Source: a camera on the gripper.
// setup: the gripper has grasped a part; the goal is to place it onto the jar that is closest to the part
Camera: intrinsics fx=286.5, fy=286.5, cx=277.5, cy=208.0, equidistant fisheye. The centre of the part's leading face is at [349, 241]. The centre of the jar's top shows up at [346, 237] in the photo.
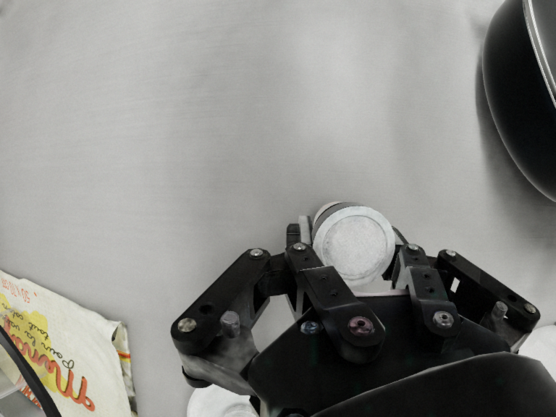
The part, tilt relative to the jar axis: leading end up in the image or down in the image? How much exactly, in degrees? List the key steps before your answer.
Leading end at [349, 241]
10 mm back along its center line: [354, 247]
If it were straight, that would be at [351, 244]
The difference has a component of 3.1 px down in the image
At about 2.09 px/mm, that's 3.1 / 2.09 = 1.5 mm
Its tail end leans asin(1.5 / 10) = 9° that way, so its leading end points up in the image
Answer: up, 9°
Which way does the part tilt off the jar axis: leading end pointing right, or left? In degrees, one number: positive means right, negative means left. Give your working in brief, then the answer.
Leading end at [349, 241]
10 mm back along its center line: [354, 247]
If it were straight, that would be at [351, 244]
The difference has a component of 2.4 px right
At about 2.08 px/mm, that's 2.4 / 2.08 = 1.2 mm
Its tail end leans asin(1.2 / 10) = 7° that way, so its leading end points left
Answer: -7
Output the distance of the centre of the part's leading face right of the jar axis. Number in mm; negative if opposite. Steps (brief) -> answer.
Leading end at [349, 241], jar at [346, 237]
Gap along the axis ≈ 17.9 mm
Pushed straight on, it lands at [346, 236]
Its miss has a component of 0.9 px left
Scale that way ≈ 1.74 px/mm
Offset = 0.9 / 1.74 = 0.5 mm
Answer: -0.5
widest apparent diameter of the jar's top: 71 px
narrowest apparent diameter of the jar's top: 68 px
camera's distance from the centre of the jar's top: 16.5 cm
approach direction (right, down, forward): [0.14, -0.03, 0.99]
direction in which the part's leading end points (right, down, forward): [0.02, -0.17, 0.98]
